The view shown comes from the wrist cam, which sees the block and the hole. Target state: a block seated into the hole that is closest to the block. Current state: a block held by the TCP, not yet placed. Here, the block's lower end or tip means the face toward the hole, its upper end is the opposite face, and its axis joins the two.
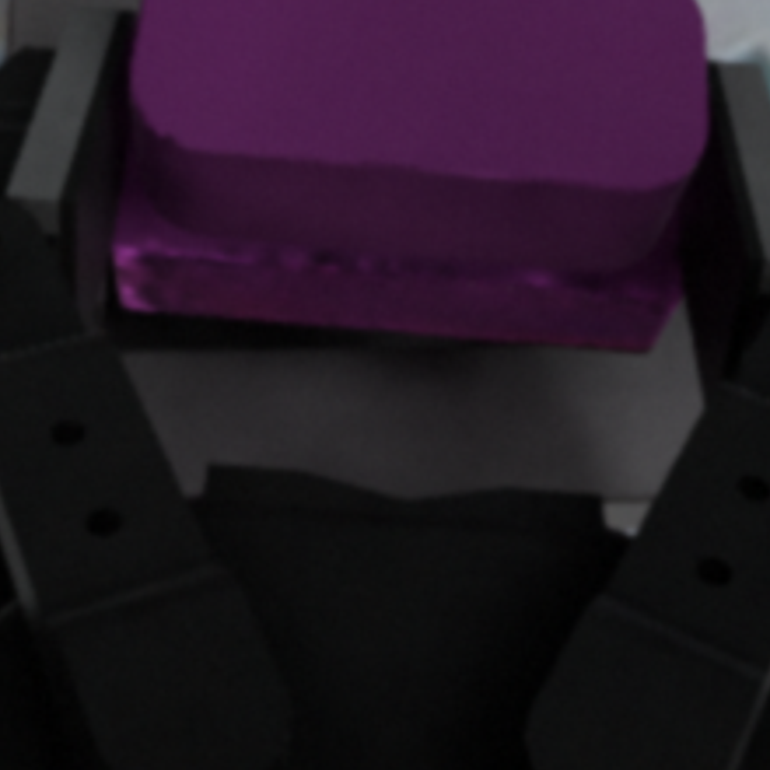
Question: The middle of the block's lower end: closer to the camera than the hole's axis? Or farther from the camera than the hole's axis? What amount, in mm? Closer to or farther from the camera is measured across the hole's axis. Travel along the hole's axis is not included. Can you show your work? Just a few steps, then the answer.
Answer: Lower end at (395, 207), hole at (357, 216)
Gap along the axis ≈ 13.9 mm
Pushed straight in, it lands at (385, 239)
Its miss has a component of 13.8 px closer to the camera
Scale that way ≈ 7.38 px/mm
Offset = 13.8 / 7.38 = 1.9 mm
Answer: 1.9 mm closer
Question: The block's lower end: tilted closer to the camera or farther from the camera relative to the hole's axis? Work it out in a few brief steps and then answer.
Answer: If it were straight, the block would be seen about 18° from end-on
It's seen about 24° from end-on
Its upper end leans 24 - 18 = 6° farther from the camera, so its lower end points closer to the camera
Answer: Closer
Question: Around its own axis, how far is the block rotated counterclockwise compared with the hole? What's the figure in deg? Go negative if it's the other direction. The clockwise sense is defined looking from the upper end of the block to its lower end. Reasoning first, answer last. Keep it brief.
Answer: Across its lower end, its midline runs from (138, 183) to (650, 230)
Matched to the hole, that would run from (135, 211) to (648, 203)
So it's rolled about 7° clockwise
Answer: -7
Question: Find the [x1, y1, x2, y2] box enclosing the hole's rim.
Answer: [97, 93, 616, 352]
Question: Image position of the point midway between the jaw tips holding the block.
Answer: (410, 108)
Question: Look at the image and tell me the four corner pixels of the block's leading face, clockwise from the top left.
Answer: (157, 68), (649, 114), (652, 356), (117, 308)
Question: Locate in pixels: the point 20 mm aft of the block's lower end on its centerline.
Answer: (408, 136)
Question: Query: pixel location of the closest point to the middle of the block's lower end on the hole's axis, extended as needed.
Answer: (366, 183)
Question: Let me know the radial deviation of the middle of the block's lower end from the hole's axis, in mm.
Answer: 4.7
